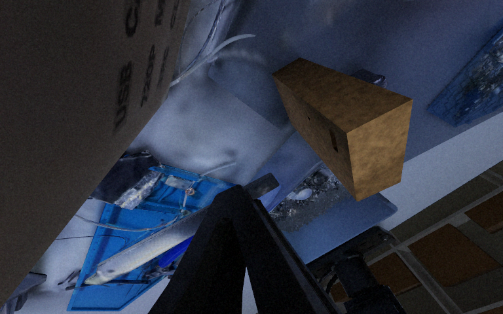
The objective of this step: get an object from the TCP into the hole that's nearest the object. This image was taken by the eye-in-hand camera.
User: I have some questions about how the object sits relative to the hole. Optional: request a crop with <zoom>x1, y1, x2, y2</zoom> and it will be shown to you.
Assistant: <zoom>220, 90, 380, 250</zoom>
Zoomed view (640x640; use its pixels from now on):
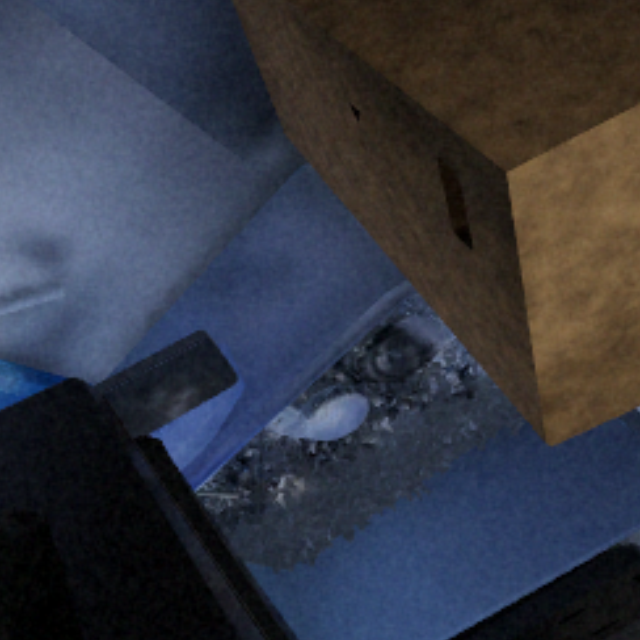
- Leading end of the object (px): (223, 354)
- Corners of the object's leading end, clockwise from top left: (204, 323), (236, 371), (242, 383), (209, 335)
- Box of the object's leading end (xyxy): [204, 323, 242, 383]
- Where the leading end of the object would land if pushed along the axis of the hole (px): (481, 223)
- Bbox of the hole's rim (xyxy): [435, 154, 474, 253]
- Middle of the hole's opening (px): (455, 205)
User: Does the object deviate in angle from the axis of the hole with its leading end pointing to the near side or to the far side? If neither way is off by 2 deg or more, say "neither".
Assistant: neither
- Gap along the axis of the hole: 30.6 mm
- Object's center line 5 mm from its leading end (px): (185, 375)
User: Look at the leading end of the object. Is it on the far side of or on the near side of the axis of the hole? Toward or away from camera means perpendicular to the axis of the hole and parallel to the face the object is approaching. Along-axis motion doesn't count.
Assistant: Near side
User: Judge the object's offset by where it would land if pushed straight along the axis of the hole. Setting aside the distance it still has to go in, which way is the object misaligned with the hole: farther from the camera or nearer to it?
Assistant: Nearer
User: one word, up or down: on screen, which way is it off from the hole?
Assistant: down
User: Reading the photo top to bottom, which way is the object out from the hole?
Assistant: Toward the bottom
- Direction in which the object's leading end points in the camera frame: [0.86, -0.50, -0.14]
